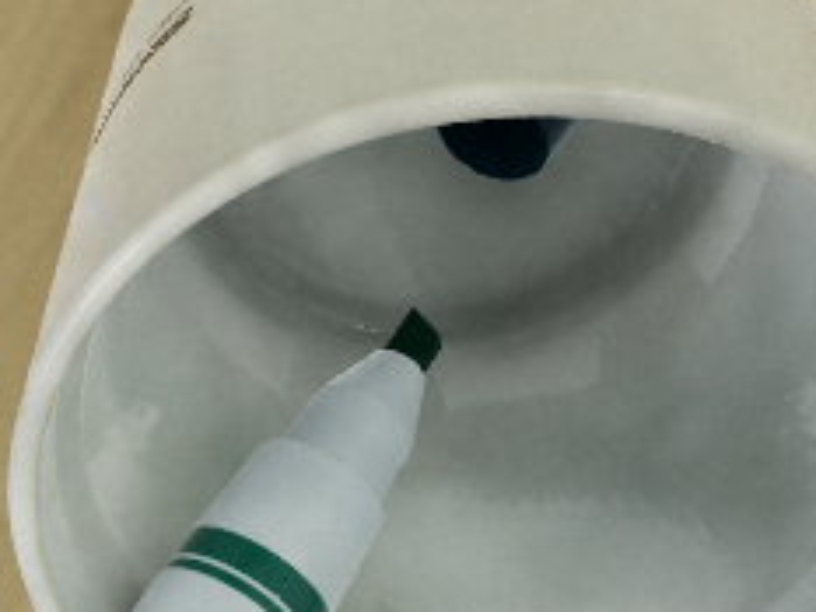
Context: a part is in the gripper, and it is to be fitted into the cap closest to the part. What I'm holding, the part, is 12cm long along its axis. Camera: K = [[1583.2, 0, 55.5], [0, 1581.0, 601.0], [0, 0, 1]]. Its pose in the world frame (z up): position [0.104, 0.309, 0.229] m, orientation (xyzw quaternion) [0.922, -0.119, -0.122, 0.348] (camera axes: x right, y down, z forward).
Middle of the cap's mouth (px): (490, 135)
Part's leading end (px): (425, 316)
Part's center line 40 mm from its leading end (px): (236, 595)
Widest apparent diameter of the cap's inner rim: 115 px
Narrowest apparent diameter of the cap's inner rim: 79 px
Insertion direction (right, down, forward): [0.54, -0.78, 0.31]
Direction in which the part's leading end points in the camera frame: [0.56, -0.78, 0.28]
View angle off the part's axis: 58 deg
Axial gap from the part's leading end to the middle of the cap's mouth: 21.6 mm
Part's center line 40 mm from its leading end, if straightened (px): (244, 596)
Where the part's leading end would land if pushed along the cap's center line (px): (512, 181)

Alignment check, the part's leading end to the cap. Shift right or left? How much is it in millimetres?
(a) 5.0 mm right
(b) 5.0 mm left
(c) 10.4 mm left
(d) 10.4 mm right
b

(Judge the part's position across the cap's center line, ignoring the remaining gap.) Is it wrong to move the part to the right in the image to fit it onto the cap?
Yes

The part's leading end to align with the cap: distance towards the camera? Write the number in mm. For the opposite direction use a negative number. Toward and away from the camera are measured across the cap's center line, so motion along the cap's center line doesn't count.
4.8

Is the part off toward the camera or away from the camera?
away from the camera

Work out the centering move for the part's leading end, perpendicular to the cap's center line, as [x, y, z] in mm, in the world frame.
[-1.6, 6.7, 0.7]

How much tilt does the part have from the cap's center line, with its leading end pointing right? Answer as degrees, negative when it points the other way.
1
